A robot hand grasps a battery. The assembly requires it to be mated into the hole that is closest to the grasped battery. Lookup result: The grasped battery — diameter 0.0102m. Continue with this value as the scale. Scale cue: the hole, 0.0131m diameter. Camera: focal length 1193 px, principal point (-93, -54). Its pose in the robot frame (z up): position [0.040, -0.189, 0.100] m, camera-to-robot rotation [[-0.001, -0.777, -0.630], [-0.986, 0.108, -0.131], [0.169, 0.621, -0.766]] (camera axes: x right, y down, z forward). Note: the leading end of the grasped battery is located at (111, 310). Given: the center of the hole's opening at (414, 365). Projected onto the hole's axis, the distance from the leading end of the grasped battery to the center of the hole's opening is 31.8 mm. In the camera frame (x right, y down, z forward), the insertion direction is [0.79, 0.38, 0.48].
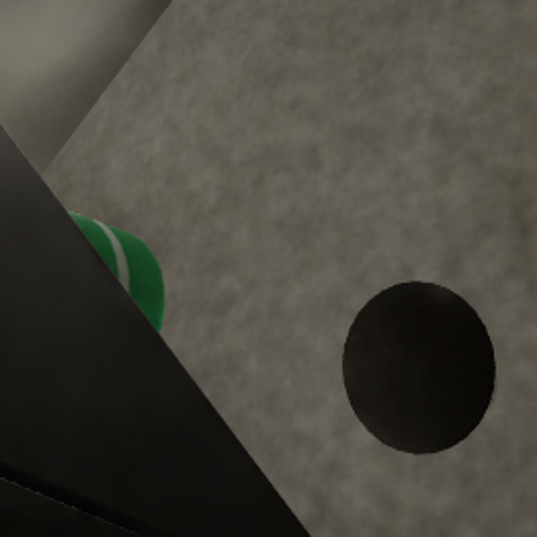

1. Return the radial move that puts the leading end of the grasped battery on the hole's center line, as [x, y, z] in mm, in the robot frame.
[2.4, -1.8, -1.7]
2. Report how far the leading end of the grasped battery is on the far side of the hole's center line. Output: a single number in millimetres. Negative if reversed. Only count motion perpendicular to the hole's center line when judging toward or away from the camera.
0.8
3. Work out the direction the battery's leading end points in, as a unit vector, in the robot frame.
[-0.60, -0.80, -0.01]
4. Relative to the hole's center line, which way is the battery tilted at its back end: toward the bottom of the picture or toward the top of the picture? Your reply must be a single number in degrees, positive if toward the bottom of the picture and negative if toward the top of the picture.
0.5
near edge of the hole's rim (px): (493, 391)
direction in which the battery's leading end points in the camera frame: [0.79, 0.37, 0.49]
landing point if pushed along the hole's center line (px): (395, 404)
